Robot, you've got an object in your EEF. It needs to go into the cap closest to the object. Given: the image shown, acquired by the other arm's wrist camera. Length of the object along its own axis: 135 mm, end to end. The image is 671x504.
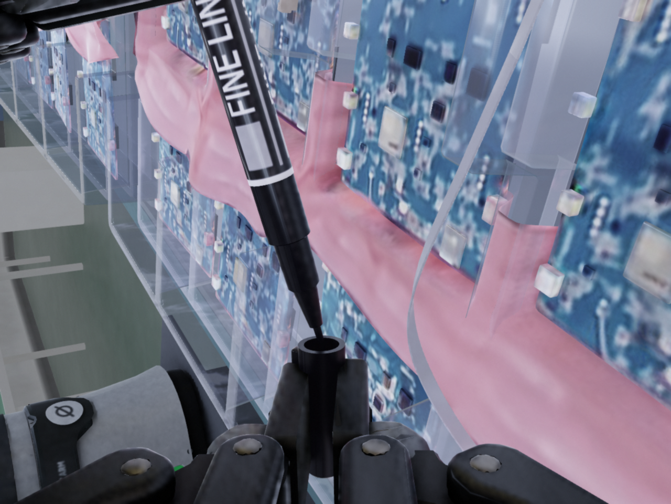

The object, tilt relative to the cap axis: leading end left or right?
Right
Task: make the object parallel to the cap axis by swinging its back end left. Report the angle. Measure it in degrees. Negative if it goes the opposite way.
-13.7
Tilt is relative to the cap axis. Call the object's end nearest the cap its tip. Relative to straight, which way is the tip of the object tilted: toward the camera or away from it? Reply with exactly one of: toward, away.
away
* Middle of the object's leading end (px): (321, 341)
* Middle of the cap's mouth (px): (321, 344)
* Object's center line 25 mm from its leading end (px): (291, 242)
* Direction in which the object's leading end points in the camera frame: [0.26, 0.91, 0.34]
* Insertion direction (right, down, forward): [0.02, 0.96, 0.27]
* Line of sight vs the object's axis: 63.5°
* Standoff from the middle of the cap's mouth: 0.5 mm
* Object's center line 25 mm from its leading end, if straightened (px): (318, 236)
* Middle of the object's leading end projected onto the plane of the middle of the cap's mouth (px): (321, 343)
